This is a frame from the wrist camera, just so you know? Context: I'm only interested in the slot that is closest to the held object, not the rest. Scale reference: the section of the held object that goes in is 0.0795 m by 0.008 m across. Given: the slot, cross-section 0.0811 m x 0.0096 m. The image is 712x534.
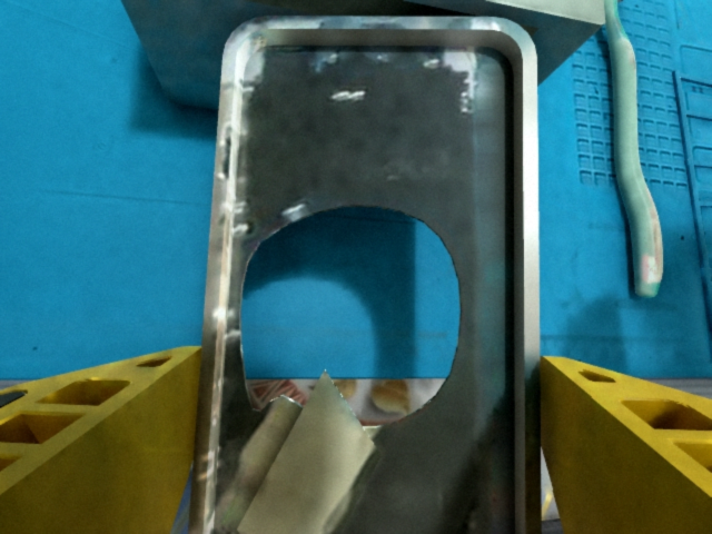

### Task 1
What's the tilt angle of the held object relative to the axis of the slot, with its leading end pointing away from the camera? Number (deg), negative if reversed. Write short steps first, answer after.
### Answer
If it were straight, the held object would be seen about 49° from end-on
It's seen about 53° from end-on
Its back end leans 53 - 49 = 4° further from the camera, so its leading end points nearer to the camera
Answer: -4
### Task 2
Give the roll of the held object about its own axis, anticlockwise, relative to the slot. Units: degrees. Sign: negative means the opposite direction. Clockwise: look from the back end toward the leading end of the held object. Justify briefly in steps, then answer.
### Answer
Across its leading end, its midline runs from (251, 26) to (508, 27)
Matched to the slot, that would run from (245, 4) to (495, 47)
So it's rolled about 13° anticlockwise
Answer: 13
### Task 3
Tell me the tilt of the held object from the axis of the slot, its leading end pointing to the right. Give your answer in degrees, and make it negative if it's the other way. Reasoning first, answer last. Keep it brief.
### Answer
Leading end at (378, 27)
50 mm back along its center line: (372, 211)
If it were straight, that would be at (372, 207)
The difference has a component of 0.8 px to the left
At about 4.02 px/mm, that's 0.8 / 4.02 = 0.2 mm
Its back end leans asin(0.2 / 50) = 0° that way
Answer: 0
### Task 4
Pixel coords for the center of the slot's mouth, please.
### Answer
(392, 14)
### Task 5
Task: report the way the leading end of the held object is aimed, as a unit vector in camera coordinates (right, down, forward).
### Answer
[0.04, -0.99, 0.10]
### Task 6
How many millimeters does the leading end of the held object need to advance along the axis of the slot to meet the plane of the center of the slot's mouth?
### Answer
4.2 mm
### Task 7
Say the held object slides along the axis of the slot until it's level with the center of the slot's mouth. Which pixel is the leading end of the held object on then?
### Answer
(378, 13)
